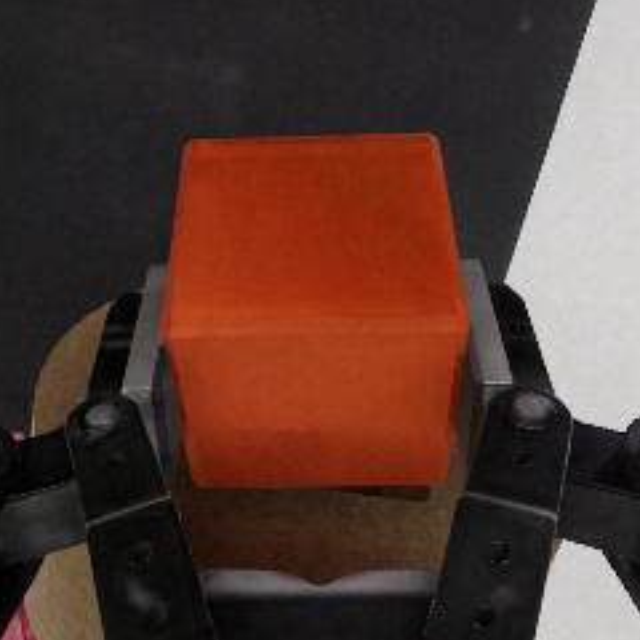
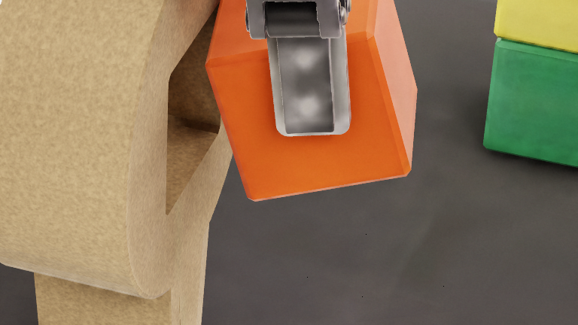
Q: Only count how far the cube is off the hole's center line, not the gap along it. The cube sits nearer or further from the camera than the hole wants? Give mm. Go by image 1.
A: Nearer, 7 mm.
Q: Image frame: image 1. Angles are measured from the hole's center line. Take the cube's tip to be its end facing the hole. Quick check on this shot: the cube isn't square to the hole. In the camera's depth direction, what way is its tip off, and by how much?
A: Away from the camera, 20°
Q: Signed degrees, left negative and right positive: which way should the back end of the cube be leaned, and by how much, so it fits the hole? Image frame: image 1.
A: +9°
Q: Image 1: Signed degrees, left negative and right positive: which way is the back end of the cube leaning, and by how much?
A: -9°
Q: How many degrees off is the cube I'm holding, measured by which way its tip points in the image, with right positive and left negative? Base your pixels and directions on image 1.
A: 9°
